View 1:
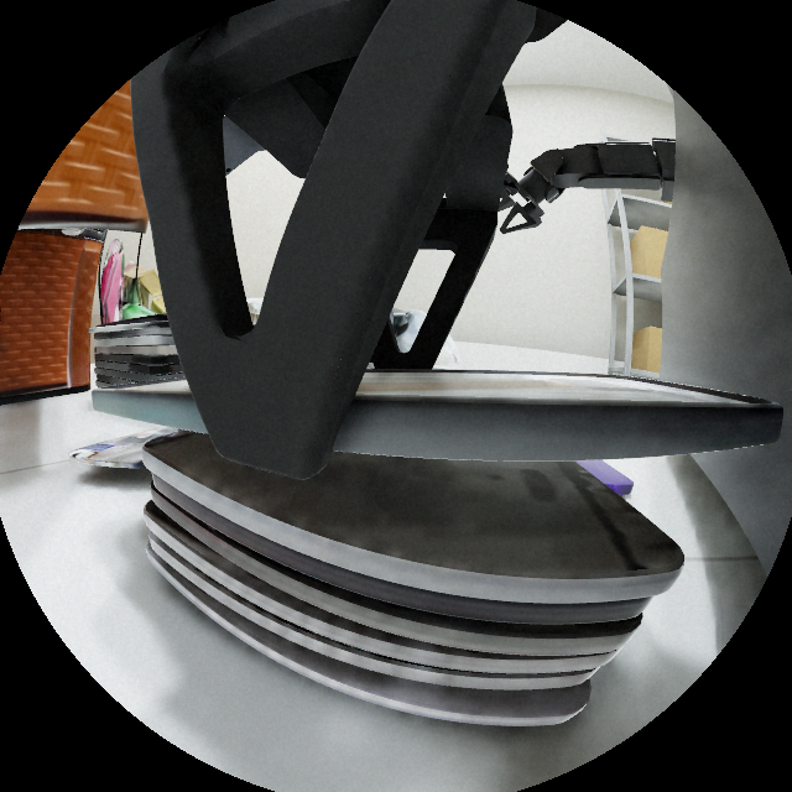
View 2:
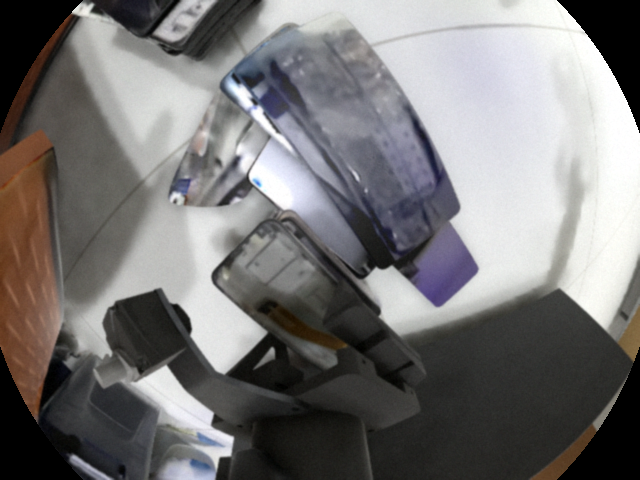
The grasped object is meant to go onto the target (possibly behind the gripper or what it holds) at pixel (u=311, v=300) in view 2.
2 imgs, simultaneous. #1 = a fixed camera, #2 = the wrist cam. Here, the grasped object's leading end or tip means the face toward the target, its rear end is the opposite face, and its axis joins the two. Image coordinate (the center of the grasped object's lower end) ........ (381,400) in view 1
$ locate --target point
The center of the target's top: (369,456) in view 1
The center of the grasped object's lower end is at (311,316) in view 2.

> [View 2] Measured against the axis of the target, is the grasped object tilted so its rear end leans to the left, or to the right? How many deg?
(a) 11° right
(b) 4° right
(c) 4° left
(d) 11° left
c
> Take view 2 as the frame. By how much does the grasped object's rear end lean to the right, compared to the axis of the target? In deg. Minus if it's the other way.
-4
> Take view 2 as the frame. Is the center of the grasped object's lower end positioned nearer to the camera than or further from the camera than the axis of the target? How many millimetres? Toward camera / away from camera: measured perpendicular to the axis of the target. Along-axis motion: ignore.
Further, 4.2 mm
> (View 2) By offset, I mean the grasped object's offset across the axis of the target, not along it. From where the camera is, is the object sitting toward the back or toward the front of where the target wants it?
back
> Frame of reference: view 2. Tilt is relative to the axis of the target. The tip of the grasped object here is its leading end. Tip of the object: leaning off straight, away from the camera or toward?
Away
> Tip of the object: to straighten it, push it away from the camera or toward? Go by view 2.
Toward
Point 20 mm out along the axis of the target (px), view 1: (375,379)
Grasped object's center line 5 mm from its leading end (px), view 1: (381,379)
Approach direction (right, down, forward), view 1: [-0.08, 0.99, 0.15]
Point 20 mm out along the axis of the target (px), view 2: (312,315)
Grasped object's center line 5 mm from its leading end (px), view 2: (311,319)
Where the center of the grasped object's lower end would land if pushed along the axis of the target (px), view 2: (311,304)
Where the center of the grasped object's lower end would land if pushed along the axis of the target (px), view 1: (376,462)
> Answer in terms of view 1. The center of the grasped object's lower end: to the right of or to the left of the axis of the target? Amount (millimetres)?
Right, 1.9 mm
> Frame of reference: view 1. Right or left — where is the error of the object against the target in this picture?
Right
